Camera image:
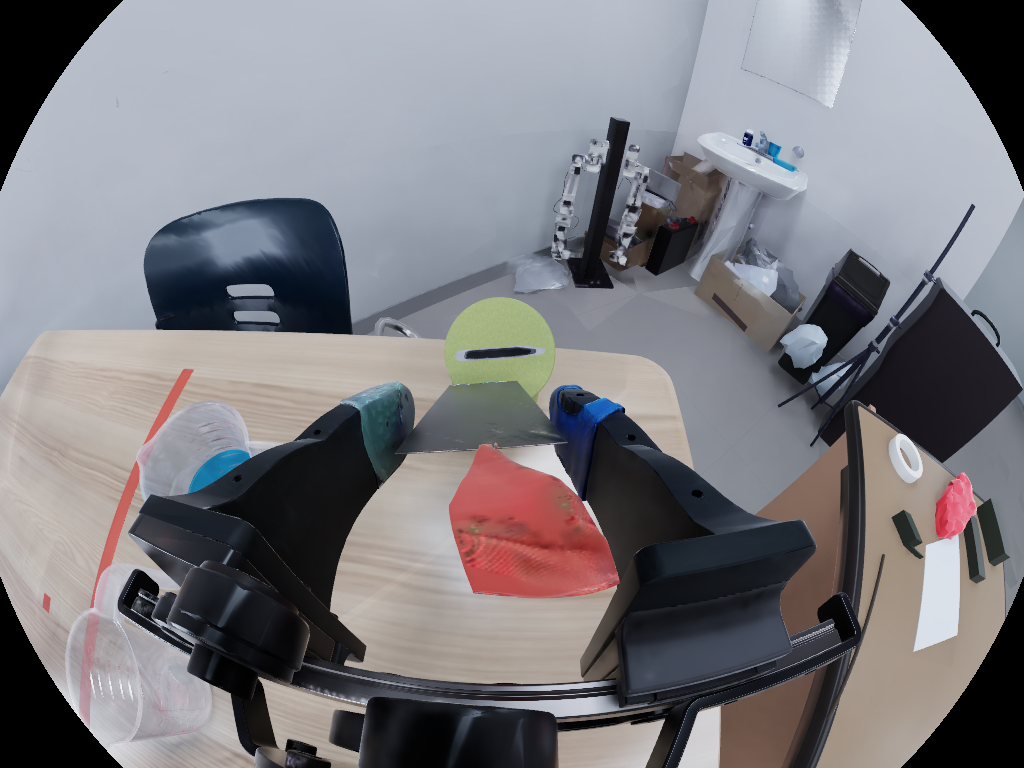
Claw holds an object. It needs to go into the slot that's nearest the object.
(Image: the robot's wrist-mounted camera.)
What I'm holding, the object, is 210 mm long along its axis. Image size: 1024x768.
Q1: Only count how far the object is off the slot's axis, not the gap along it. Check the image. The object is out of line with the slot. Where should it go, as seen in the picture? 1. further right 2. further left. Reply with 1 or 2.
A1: 1
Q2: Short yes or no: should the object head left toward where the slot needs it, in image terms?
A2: No
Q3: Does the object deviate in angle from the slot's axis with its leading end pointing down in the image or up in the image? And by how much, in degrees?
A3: Up, 1°
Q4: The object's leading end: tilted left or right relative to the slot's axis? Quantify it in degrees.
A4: Left, 1°
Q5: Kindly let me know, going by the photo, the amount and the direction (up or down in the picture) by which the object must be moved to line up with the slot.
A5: Up, 19.5 mm
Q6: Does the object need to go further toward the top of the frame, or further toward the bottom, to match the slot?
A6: Further toward the top
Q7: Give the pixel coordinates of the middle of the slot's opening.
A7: (500, 352)
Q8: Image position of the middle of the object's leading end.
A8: (483, 383)
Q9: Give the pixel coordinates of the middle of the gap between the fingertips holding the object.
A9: (482, 385)
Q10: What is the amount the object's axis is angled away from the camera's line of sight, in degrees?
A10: 6°
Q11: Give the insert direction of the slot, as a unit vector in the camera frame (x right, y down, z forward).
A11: [-0.07, -0.09, 0.99]
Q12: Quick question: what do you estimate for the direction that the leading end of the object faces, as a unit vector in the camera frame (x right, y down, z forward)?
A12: [-0.09, -0.10, 0.99]
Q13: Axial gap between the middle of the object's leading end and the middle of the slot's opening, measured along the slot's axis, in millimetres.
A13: Unclear from nearly end-on: probably 12 to 39 mm. A look from the side would settle it.
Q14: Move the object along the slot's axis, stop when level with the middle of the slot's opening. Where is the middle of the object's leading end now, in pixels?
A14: (483, 381)
